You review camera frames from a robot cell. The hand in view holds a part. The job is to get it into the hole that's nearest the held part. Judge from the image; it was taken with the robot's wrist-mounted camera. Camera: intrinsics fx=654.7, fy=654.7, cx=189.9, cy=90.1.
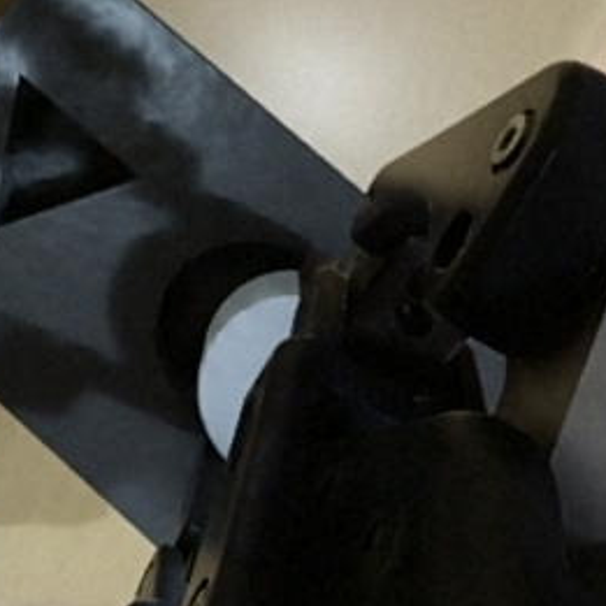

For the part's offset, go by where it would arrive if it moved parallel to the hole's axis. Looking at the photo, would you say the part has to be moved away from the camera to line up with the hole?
No

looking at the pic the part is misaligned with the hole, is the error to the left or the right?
to the right

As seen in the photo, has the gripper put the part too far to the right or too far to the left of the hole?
It has put it too far to the right.
